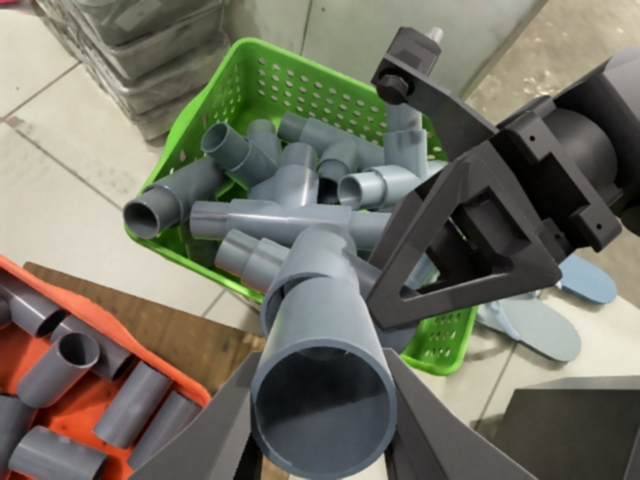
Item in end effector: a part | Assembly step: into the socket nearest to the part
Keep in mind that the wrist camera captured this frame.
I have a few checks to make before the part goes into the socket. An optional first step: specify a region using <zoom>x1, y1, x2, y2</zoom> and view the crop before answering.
<zoom>150, 110, 520, 480</zoom>
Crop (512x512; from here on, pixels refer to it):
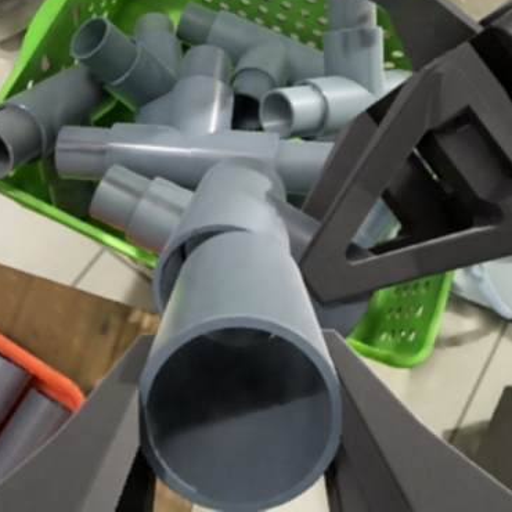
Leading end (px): [239, 293]
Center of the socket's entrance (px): [221, 290]
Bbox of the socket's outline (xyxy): [161, 232, 282, 345]
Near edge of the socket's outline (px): [231, 232]
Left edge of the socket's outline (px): [161, 278]
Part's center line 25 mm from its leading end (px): [239, 333]
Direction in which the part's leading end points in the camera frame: [0.01, -0.12, 0.99]
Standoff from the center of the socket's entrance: 14 mm
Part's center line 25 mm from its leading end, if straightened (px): [232, 345]
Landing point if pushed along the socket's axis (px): [243, 270]
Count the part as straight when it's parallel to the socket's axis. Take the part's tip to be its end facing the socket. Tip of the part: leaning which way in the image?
Left
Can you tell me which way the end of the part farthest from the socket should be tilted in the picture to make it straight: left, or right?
Left
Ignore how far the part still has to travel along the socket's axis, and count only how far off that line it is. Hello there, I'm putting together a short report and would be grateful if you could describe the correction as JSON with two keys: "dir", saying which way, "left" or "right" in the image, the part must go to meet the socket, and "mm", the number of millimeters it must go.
{"dir": "left", "mm": 5}
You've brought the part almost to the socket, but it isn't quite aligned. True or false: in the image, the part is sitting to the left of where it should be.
False
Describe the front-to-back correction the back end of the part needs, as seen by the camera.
Leaning away from the camera
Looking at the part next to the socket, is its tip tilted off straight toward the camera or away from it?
Its tip is tilted off away from the camera.
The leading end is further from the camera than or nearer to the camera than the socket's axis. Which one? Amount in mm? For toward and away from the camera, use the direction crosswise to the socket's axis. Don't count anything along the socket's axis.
7 mm nearer
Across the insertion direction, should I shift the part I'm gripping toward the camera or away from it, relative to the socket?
I should shift it away from the camera.
